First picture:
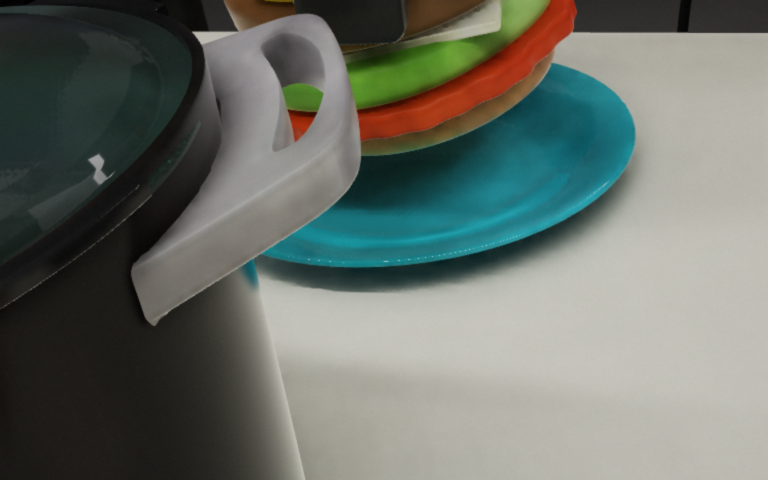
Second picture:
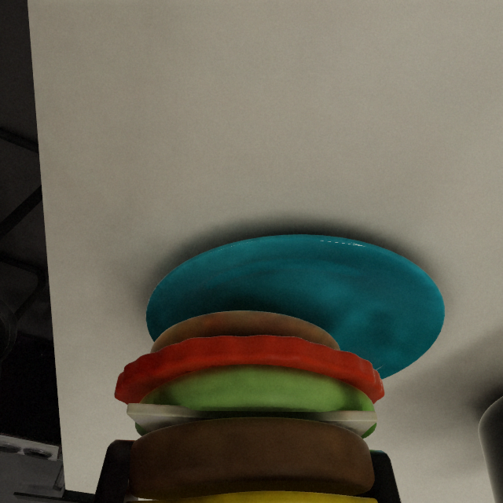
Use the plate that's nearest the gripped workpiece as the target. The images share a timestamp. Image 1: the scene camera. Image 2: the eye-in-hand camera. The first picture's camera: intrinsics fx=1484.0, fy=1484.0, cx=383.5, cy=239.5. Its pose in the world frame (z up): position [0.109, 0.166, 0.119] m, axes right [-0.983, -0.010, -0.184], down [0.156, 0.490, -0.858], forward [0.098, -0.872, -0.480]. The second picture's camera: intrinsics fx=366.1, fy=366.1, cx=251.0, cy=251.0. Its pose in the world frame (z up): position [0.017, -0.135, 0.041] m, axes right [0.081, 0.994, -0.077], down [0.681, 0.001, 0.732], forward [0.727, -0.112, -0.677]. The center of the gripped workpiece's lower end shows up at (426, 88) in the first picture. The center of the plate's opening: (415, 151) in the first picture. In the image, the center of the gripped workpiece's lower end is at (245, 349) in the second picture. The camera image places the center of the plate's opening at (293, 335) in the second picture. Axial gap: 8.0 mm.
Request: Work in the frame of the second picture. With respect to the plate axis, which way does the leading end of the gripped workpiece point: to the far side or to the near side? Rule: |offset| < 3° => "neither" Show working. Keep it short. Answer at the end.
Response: If it were straight, the gripped workpiece would be seen about 62° from end-on
It's seen about 69° from end-on
Its tail end leans 69 - 62 = 7° to the far side, so its leading end points to the near side
Answer: near side

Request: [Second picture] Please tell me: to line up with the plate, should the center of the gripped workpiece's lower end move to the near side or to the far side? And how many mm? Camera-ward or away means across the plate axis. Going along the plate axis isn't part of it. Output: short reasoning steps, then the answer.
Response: The second picture: leading end at (245, 349), plate at (293, 335)
The first picture: leading end at (426, 88), plate at (415, 151)
Let g be the gap along the axis, d the offset away from the second picture's camera, and s the offset to the right in the second picture
s ≈ -16.1 mm
In the second picture it looks 4.8 mm out along the axis: 0.87 g + 0.5 d + 0.04 s = 4.8
In the first picture it looks 5.3 mm across the axis (right is positive): -0.99 d - 0.14 s = 5.3
Solving: g = 8.0 mm, d = -3.1 mm
Answer: 3.1 mm to the far side

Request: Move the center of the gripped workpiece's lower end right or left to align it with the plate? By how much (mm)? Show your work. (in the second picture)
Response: Leading end at (245, 349), plate at (293, 335)
Gap along the axis ≈ 8.0 mm
Pushed straight in, it lands at (247, 328)
Its miss has a component of 46.1 px left
Scale that way ≈ 2.86 px/mm
Offset = 46.1 / 2.86 = 16.1 mm
Answer: 16.1 mm right
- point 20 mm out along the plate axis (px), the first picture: (399, 70)
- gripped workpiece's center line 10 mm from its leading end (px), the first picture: (414, 51)
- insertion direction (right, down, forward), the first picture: [0.18, 0.86, 0.48]
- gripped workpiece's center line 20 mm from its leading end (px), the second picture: (245, 412)
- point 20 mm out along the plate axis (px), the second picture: (293, 391)
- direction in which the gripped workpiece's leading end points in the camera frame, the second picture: [-0.01, -0.80, 0.59]
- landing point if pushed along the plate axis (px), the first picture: (432, 119)

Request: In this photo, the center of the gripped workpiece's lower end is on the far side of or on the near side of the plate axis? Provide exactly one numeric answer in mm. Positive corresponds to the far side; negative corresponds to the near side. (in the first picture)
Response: 15.6

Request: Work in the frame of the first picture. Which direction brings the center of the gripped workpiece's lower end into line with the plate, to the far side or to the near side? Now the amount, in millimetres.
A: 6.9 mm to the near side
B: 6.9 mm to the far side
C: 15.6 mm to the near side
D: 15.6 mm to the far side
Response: C
